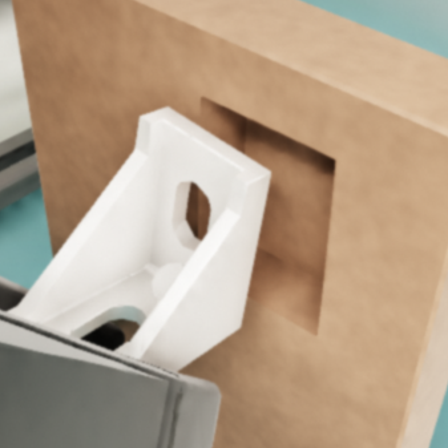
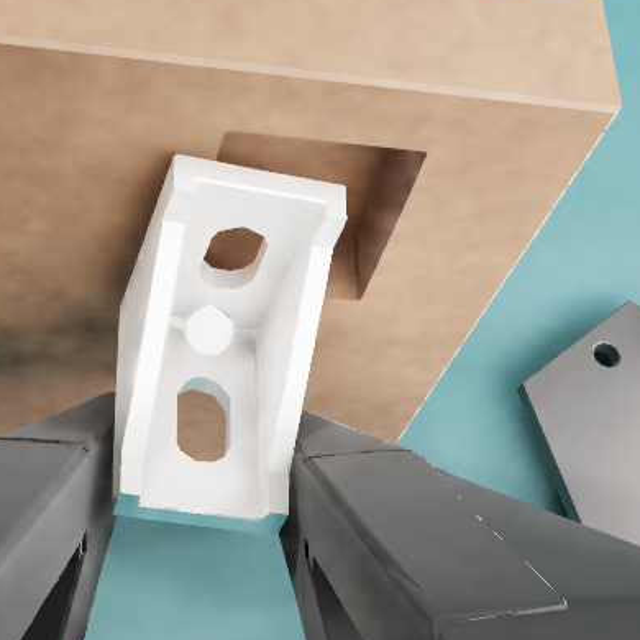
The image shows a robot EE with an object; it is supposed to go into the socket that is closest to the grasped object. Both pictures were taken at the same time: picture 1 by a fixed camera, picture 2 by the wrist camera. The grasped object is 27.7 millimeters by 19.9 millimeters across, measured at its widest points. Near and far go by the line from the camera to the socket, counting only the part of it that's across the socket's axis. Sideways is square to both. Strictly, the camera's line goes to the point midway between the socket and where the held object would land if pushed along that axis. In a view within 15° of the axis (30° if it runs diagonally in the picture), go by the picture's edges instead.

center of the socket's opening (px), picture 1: [259, 221]
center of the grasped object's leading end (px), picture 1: [203, 220]
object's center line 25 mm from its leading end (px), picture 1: [52, 300]
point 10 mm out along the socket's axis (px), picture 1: [211, 257]
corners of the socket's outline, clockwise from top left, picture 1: [196, 93], [340, 161], [317, 336], [197, 267]
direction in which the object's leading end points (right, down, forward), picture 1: [0.53, -0.37, 0.76]
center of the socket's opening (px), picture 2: [296, 223]
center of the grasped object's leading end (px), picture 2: [228, 249]
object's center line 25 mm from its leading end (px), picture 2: [226, 440]
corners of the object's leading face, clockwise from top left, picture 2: [168, 152], [351, 185], [278, 332], [119, 307]
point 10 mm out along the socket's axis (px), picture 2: [298, 299]
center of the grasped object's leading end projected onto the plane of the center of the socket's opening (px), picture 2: [228, 227]
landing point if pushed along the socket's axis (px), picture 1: [218, 210]
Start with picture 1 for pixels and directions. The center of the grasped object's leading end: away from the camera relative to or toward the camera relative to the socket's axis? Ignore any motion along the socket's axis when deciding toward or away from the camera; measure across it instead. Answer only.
away
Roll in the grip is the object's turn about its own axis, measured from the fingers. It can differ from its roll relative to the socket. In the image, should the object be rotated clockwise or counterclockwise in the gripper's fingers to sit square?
counterclockwise
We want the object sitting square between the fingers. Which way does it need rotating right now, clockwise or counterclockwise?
It needs rotating counterclockwise, by 13°.
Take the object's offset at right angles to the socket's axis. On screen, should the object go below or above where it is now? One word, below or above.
below
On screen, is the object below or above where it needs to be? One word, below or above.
above
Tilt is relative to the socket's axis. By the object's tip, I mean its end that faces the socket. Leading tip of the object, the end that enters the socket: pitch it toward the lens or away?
Toward the lens
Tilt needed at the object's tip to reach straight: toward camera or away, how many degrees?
Toward, 4°
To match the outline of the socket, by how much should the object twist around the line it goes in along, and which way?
Anticlockwise, 5°.
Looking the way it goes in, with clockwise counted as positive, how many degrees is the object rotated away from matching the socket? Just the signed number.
+5
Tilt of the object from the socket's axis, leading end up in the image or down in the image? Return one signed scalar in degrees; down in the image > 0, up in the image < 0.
5
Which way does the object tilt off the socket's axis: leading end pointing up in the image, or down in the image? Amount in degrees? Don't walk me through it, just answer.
down, 5°
